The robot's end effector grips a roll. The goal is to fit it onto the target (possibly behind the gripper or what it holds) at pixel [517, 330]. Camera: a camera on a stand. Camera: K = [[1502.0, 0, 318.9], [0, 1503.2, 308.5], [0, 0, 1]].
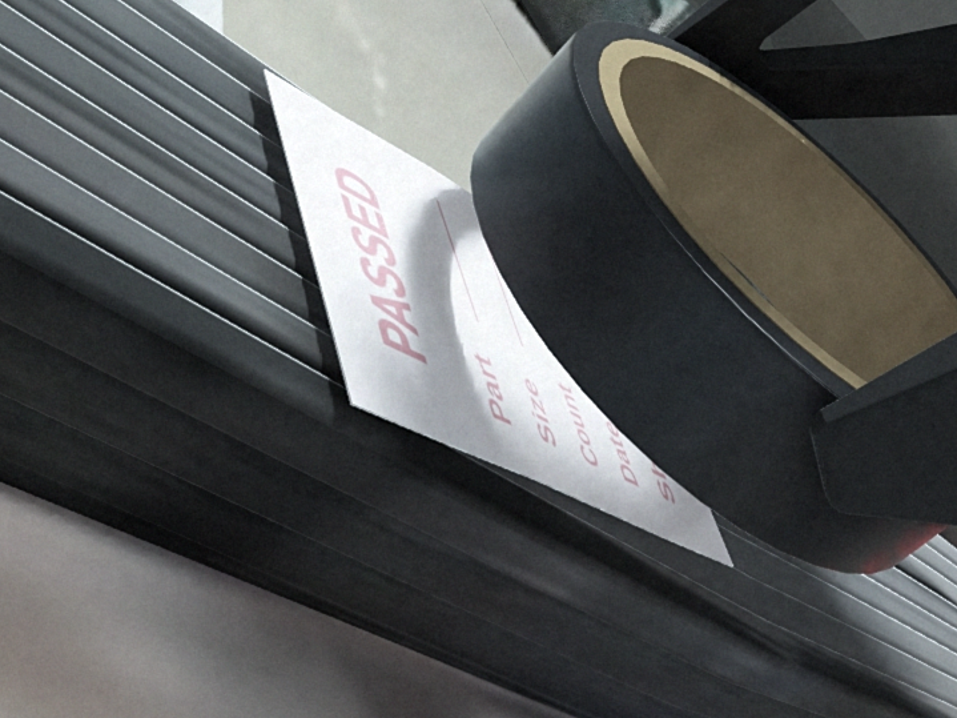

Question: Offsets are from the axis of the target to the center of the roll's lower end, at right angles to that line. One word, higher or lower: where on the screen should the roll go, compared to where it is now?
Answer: higher
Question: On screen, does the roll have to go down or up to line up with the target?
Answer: Up
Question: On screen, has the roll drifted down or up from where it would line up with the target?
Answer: Down
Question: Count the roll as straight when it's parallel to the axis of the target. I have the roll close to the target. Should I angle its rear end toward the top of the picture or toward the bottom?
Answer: Bottom
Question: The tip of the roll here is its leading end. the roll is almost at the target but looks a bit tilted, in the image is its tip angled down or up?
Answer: its tip is angled down.
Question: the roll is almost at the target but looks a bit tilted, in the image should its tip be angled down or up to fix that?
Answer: its tip should be angled up.
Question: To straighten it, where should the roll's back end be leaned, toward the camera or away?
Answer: It should be leaned away from the camera.
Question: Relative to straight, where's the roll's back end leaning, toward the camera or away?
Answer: It's leaning toward the camera.
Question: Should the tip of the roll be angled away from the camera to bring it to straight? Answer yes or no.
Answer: no
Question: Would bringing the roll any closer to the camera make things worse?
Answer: No
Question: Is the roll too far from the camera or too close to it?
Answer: Too far from the camera, by 11 mm.
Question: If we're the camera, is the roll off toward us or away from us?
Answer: away from us
